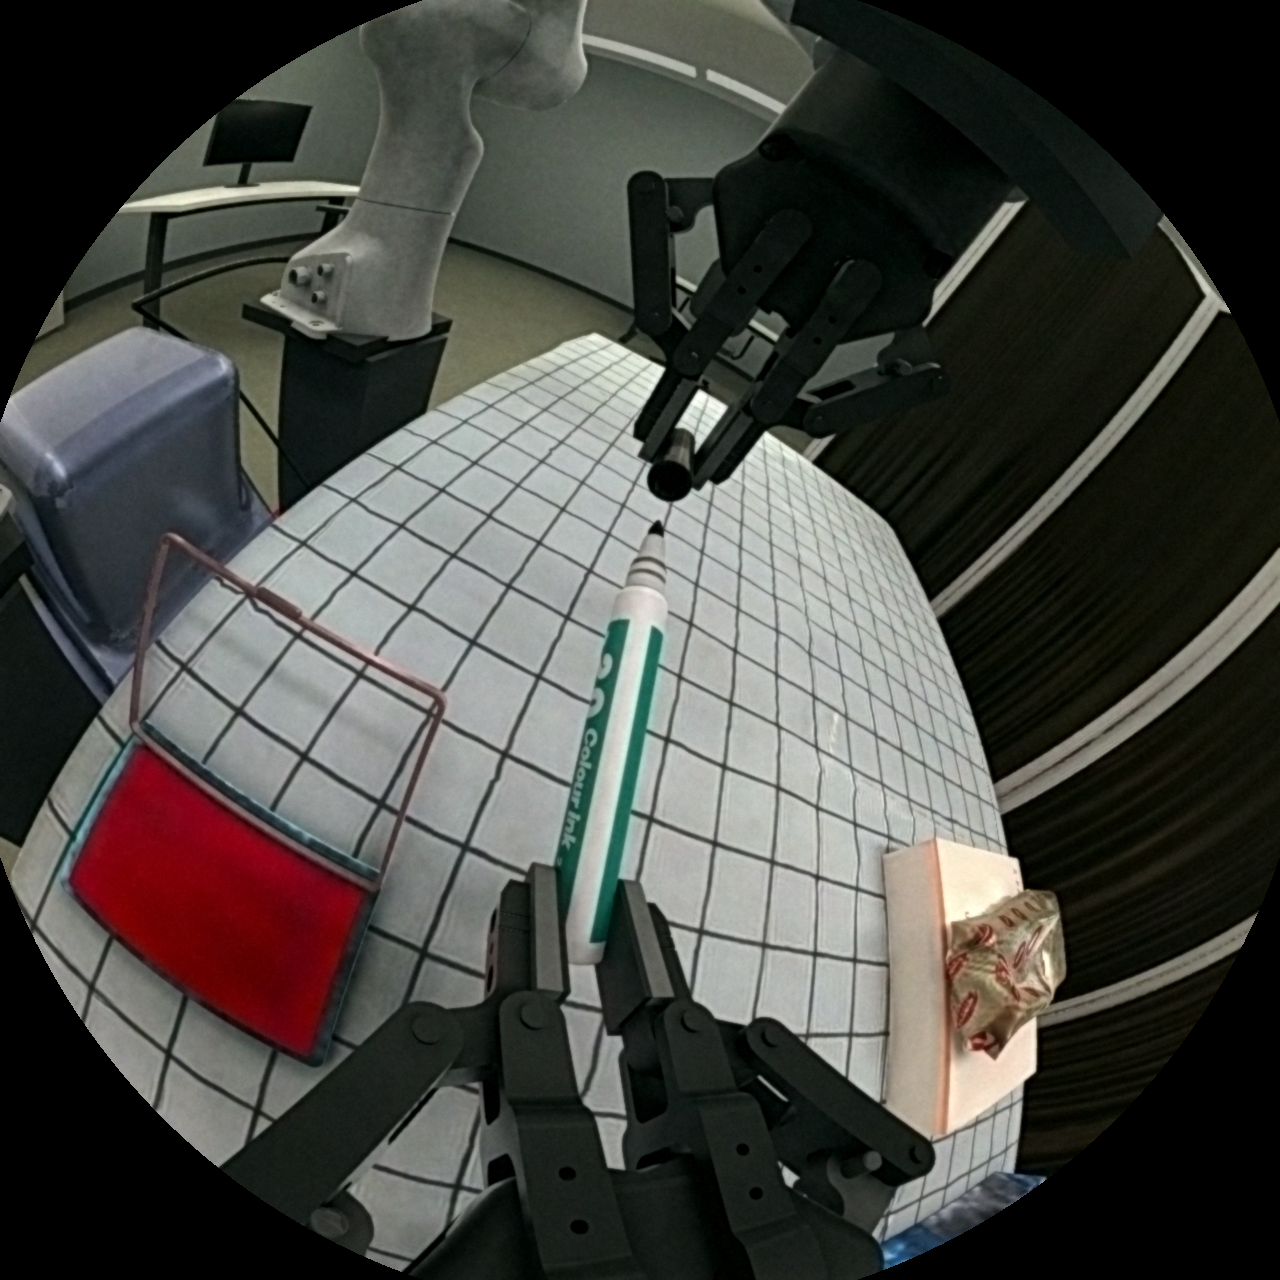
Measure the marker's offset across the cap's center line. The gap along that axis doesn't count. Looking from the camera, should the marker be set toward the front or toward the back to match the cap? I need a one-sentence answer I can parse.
It should be set toward the front.

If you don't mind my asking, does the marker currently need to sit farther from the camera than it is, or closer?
closer

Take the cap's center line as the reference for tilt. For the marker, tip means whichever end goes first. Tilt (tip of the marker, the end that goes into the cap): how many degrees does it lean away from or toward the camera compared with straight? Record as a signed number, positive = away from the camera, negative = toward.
-22.0°

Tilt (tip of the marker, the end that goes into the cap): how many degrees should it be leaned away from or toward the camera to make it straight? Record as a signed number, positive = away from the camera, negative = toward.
22.0°

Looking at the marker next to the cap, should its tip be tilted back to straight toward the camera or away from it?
Its tip should be tilted back away from the camera.
